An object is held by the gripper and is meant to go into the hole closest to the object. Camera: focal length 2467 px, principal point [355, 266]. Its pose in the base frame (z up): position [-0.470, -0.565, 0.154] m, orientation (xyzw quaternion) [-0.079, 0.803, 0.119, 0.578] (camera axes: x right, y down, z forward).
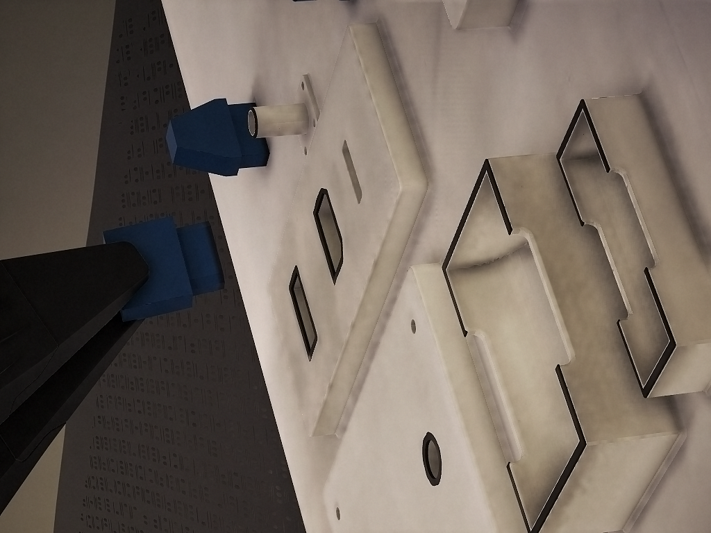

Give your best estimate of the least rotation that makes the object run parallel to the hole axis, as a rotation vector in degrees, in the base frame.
[10, -7, 0]

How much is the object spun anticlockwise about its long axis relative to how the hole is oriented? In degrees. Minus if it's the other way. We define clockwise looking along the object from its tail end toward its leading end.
-15

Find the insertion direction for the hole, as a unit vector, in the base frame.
[0.00, 0.00, -1.00]

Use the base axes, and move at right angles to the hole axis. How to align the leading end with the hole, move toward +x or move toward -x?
-x

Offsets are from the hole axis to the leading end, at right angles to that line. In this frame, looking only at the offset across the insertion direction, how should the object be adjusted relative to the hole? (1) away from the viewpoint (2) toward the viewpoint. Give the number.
2

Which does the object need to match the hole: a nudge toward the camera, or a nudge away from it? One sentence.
It needs a nudge toward the camera.

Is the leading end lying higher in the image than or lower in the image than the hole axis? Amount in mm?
3 mm lower

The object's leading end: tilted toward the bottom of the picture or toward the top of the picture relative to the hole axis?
Up

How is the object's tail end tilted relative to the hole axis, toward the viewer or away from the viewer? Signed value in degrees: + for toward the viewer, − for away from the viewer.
-9

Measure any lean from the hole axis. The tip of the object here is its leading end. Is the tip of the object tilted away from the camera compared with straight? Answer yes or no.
no

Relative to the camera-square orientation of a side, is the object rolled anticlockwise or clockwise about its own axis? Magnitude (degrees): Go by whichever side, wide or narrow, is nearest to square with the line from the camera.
17° anticlockwise

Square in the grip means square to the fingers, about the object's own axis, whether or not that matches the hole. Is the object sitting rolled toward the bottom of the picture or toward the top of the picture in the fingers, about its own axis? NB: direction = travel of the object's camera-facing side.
Down
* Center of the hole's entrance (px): [329, 232]
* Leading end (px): [216, 253]
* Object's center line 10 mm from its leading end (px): [177, 262]
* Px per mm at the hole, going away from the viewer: 1.2
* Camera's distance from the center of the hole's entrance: 62.6 cm
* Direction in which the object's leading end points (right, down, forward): [0.96, -0.23, 0.15]
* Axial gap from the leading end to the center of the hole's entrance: 29 mm
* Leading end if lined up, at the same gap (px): [218, 243]
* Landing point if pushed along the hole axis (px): [326, 242]
